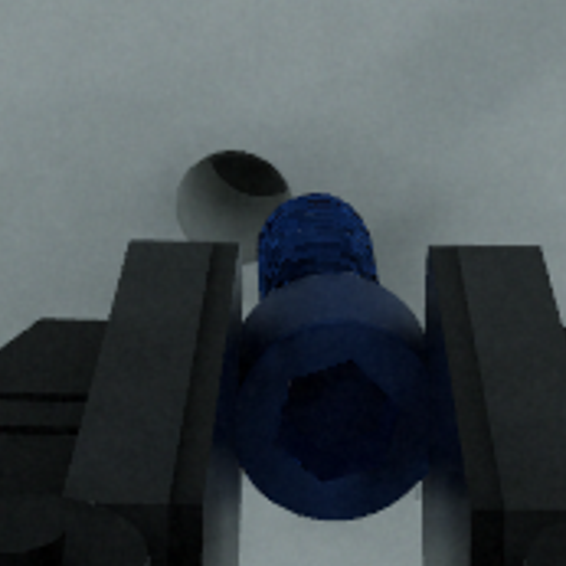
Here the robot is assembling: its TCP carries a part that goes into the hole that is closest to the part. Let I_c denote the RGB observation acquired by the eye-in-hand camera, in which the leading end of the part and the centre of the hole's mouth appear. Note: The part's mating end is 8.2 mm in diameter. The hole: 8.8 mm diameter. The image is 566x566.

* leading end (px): (314, 248)
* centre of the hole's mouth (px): (234, 208)
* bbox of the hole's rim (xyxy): [176, 152, 292, 264]
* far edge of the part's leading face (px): (295, 301)
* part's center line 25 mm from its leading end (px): (333, 404)
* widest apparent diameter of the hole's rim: 117 px
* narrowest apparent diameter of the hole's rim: 110 px
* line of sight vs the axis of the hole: 23 degrees
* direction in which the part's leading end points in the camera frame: [-0.05, -0.13, 0.99]
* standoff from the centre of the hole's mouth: 1.29 cm
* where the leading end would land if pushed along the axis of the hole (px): (334, 181)
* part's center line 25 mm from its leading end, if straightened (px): (265, 408)
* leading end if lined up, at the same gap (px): (206, 276)
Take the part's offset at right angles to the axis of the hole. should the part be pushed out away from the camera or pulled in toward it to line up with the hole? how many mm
pushed out away from the camera, 4.8 mm
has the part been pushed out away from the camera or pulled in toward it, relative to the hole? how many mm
pulled in toward the camera, 4.8 mm
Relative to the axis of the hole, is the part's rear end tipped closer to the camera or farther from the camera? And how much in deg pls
closer, 4 degrees
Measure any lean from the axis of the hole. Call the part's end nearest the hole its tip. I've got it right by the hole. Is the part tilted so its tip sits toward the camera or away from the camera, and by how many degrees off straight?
Tip away from the camera, 4°
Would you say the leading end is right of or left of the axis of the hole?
right
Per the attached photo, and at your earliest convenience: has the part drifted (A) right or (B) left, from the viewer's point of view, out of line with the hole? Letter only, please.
A
